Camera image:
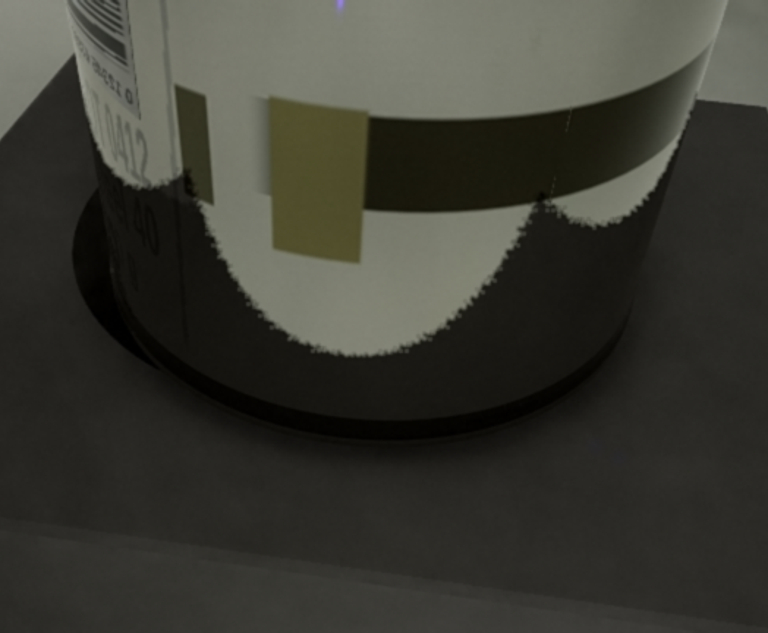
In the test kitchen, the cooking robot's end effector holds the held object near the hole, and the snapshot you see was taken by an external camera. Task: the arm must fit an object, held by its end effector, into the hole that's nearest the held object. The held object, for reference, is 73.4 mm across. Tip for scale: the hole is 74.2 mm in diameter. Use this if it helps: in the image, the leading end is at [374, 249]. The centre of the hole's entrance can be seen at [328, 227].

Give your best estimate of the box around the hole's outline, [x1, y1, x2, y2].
[73, 104, 575, 408]
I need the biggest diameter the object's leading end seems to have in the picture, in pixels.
519 px
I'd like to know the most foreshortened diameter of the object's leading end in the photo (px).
328 px
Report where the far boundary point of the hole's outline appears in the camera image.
[336, 105]
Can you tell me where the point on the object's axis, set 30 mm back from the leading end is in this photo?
[388, 56]
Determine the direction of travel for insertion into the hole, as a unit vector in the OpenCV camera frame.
[-0.05, 0.74, 0.67]
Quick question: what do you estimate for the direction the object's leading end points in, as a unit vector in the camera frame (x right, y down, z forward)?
[-0.06, 0.74, 0.67]
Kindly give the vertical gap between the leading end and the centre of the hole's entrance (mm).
2 mm
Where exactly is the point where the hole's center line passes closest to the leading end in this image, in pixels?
[328, 218]
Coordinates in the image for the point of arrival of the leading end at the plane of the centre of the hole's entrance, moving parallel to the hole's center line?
[374, 257]
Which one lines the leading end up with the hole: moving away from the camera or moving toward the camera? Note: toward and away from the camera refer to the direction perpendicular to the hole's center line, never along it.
away
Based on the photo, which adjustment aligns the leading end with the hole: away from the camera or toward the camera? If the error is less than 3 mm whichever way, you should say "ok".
away
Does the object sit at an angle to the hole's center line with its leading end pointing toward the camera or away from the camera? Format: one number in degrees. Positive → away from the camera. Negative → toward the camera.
1
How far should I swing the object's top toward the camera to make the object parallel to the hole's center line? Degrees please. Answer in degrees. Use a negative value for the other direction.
-1
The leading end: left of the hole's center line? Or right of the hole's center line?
right
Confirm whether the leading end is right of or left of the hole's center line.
right
